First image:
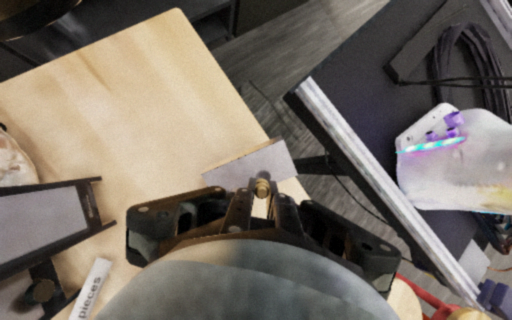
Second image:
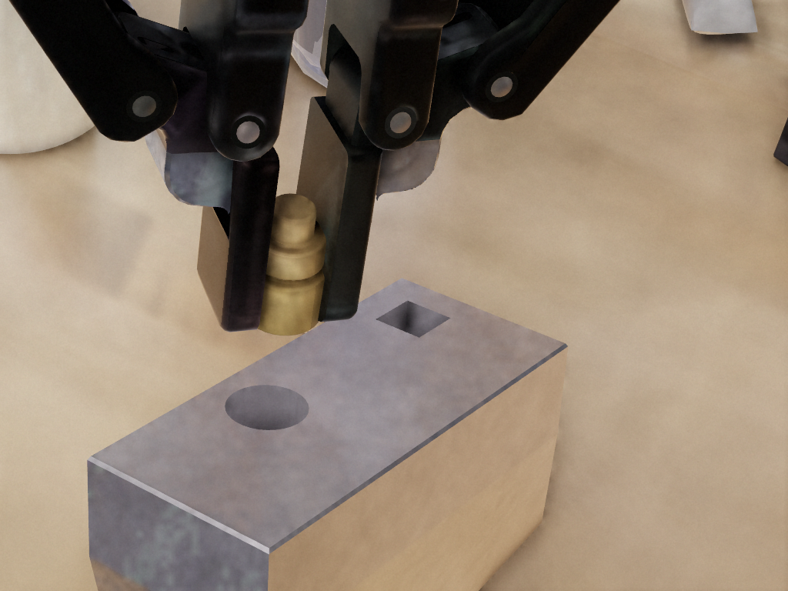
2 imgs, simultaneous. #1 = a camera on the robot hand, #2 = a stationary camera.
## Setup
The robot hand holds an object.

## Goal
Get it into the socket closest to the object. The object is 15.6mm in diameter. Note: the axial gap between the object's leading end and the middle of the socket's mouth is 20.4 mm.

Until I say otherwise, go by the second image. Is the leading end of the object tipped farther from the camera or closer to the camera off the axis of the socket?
farther
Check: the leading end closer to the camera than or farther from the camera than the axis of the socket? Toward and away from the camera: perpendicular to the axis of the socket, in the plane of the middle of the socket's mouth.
farther
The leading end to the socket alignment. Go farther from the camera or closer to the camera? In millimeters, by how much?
1.5 mm closer
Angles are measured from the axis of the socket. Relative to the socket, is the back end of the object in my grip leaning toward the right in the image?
Yes
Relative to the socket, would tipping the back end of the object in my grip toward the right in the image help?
No
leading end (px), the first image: [261, 186]
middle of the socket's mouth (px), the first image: [263, 177]
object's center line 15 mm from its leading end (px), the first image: [261, 190]
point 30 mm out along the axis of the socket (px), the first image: [263, 190]
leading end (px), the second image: [281, 309]
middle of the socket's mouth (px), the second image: [267, 407]
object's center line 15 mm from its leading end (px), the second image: [289, 247]
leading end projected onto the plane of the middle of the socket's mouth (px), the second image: [277, 403]
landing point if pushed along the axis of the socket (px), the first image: [261, 177]
